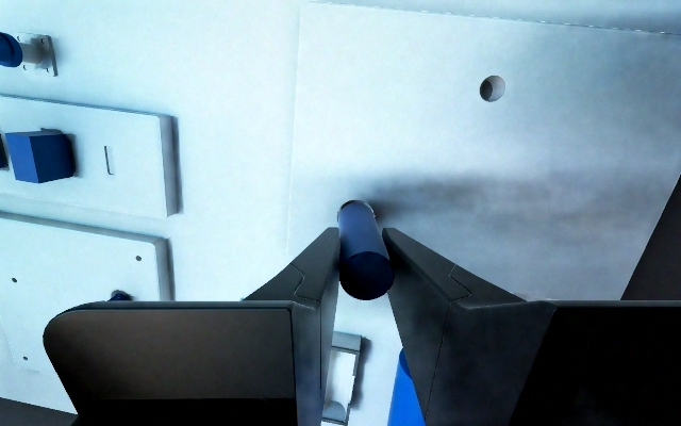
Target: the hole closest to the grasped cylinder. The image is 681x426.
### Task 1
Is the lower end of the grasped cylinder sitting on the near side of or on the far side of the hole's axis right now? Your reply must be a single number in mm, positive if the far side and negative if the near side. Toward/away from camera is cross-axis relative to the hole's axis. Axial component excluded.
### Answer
-0.5
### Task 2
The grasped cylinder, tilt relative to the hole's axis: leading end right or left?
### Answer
left
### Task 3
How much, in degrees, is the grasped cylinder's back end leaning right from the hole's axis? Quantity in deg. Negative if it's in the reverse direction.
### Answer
8.0
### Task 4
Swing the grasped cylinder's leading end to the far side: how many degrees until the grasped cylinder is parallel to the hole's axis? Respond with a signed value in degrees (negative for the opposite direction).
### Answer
-1.7
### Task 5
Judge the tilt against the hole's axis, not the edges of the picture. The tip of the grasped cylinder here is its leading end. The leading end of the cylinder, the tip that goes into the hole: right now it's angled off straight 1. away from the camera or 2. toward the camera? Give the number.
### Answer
1
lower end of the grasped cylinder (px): [356, 219]
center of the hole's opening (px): [355, 218]
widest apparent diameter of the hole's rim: 38 px
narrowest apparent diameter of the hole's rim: 35 px
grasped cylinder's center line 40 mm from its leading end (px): [364, 262]
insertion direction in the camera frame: [0.13, -0.31, 0.94]
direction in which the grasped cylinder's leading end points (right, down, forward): [-0.02, -0.31, 0.95]
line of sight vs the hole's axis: 19.6°
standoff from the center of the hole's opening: 3.1 mm
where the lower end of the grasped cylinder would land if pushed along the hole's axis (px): [356, 217]
